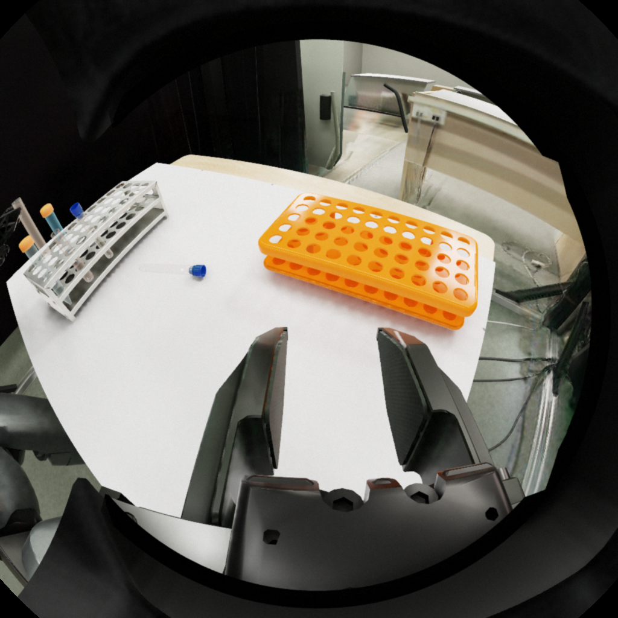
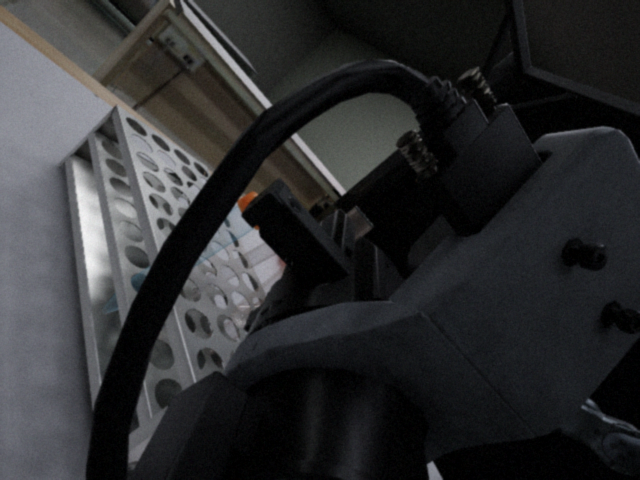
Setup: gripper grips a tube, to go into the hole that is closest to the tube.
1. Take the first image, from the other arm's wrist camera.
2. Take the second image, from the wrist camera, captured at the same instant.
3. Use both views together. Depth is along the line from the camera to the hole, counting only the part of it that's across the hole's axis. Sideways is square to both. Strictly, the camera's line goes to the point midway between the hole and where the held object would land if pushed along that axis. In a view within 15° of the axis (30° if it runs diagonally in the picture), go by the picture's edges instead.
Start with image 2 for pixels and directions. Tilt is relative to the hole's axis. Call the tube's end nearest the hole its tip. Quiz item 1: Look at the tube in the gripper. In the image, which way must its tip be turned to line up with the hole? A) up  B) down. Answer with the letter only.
A
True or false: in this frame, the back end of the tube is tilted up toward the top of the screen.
True
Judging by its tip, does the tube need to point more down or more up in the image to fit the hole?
up
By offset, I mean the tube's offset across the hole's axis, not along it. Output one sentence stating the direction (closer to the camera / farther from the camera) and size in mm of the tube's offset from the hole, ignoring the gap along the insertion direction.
The tube is 5 mm farther from the camera.
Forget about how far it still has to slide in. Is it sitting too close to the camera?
No
